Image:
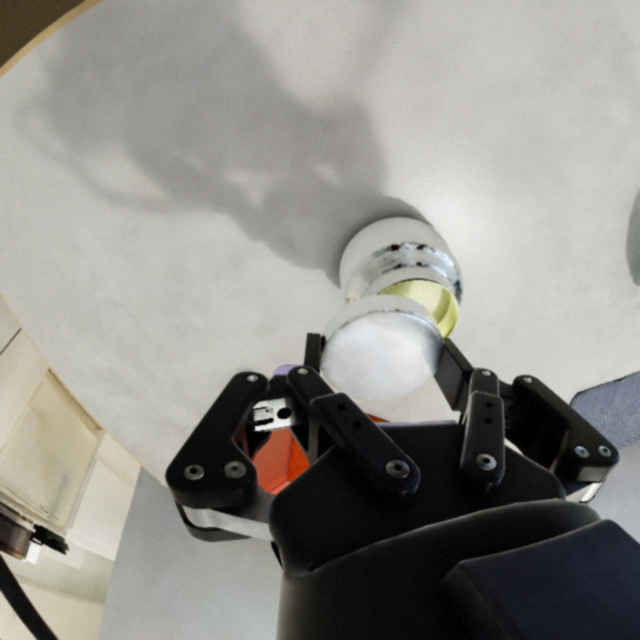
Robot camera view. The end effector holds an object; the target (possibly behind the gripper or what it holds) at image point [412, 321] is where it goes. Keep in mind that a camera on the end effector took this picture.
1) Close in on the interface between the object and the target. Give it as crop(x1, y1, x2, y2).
crop(180, 170, 500, 490)
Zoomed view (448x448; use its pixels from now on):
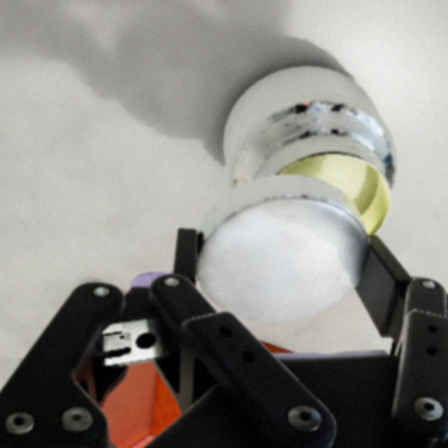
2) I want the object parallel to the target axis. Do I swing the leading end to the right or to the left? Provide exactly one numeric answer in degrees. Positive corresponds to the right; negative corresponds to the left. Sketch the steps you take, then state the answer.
Leading end at (280, 245)
10 mm back along its center line: (284, 263)
If it were straight, that would be at (283, 264)
The difference has a component of 0.6 px to the right
At about 2.76 px/mm, that's 0.6 / 2.76 = 0.2 mm
Its back end leans asin(0.2 / 10) = 1° that way, so its leading end points to the left
So: 1
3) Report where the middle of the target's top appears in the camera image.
(325, 212)
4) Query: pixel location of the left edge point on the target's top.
(257, 227)
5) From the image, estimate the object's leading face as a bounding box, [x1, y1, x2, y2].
[195, 173, 362, 300]
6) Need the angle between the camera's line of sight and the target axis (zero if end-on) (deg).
41
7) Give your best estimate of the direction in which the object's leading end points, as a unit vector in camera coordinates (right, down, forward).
[0.02, -0.61, 0.79]
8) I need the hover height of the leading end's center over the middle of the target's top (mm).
18.9
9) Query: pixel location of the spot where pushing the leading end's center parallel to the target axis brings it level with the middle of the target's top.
(275, 213)
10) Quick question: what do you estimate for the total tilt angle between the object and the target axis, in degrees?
2
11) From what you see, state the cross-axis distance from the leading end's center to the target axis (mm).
20.7
